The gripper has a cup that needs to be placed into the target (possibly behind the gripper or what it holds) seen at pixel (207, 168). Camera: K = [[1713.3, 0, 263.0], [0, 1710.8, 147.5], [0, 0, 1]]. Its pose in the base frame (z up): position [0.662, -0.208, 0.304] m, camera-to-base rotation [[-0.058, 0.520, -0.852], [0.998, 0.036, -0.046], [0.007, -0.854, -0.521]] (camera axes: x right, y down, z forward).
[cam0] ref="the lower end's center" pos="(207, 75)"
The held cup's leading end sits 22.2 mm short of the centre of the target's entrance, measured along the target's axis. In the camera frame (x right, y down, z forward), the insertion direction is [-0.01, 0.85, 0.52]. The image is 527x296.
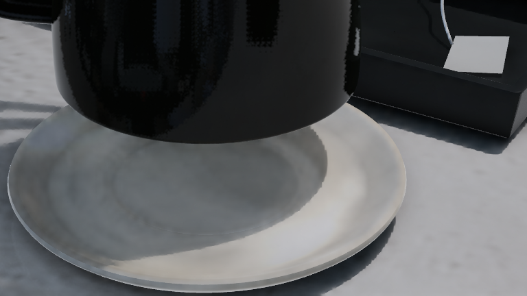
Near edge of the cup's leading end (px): (208, 146)
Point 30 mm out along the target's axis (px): (206, 78)
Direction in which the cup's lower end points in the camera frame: [-0.01, 0.88, 0.47]
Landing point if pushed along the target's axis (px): (208, 140)
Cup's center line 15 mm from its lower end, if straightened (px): (206, 29)

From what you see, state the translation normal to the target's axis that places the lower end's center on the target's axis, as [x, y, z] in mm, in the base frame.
[15.5, 1.1, 0.0]

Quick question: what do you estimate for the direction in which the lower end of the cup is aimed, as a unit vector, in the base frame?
[0.06, 0.00, -1.00]

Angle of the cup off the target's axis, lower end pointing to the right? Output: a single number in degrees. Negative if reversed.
0

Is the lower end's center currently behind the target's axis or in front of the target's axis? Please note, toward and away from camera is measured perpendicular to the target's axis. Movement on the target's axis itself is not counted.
Behind

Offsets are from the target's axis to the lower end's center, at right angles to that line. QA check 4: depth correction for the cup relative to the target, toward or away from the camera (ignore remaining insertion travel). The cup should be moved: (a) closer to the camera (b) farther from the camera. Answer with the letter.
a

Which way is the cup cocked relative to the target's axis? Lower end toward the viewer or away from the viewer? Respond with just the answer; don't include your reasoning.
Toward

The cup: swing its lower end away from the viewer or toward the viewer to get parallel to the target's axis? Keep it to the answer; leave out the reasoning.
Away
